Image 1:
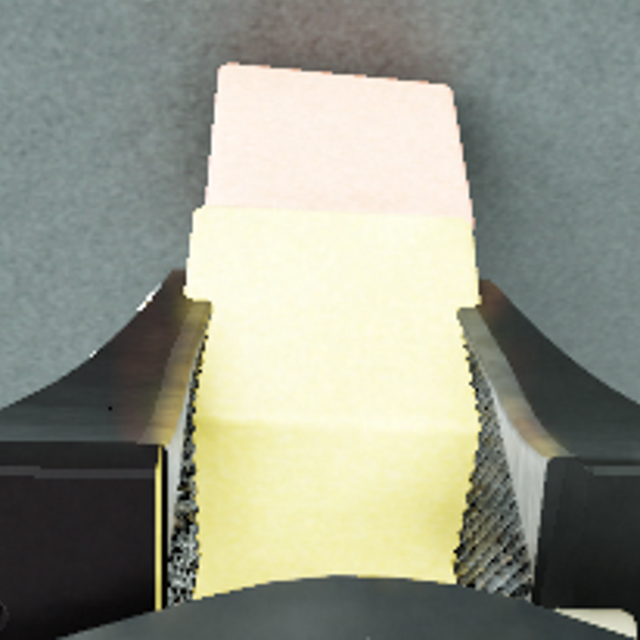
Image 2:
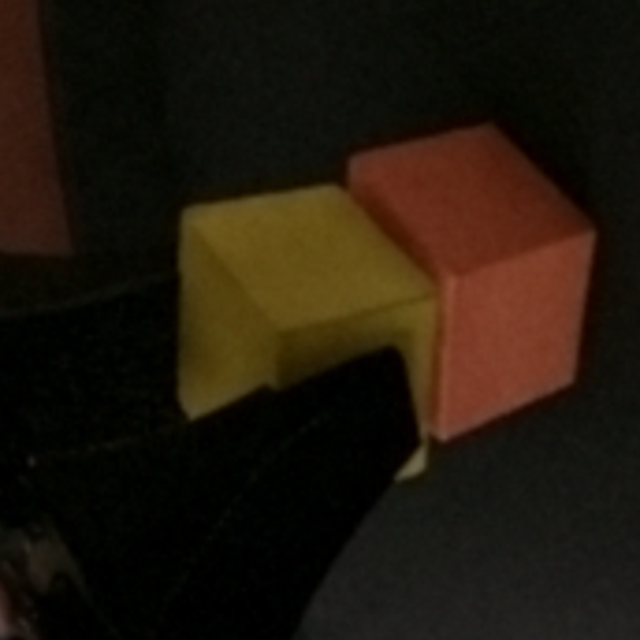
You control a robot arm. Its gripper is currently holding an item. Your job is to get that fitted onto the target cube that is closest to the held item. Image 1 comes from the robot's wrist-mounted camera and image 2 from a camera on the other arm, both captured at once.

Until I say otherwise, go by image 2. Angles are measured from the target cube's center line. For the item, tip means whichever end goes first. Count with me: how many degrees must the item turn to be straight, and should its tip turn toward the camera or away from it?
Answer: 4 degrees, toward the camera.
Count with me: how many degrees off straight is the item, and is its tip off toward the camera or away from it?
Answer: 4 degrees, away from the camera.
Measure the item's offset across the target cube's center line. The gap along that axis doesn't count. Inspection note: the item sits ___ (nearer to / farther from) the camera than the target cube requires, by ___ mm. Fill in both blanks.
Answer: Farther from, 2.4 mm
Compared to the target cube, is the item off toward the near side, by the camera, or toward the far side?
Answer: Toward the far side, 2.4 mm.
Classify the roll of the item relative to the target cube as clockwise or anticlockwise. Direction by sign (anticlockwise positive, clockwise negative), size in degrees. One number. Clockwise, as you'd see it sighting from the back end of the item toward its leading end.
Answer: 4
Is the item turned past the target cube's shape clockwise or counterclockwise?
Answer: counterclockwise
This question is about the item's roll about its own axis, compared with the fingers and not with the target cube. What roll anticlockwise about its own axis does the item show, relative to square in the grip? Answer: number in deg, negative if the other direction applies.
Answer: -1
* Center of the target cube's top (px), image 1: (326, 315)
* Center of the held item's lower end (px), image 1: (326, 305)
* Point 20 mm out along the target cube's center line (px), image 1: (327, 421)
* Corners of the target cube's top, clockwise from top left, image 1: (208, 198), (475, 224), (432, 421), (187, 401)
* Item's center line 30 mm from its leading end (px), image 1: (324, 492)
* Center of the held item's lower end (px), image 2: (378, 326)
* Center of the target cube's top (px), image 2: (389, 301)
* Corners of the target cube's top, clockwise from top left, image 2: (347, 154), (451, 275), (440, 444), (336, 323)
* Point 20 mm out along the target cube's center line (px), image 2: (300, 333)
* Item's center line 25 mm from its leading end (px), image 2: (267, 356)
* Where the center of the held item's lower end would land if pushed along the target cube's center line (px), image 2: (390, 322)
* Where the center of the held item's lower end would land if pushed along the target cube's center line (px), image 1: (325, 292)
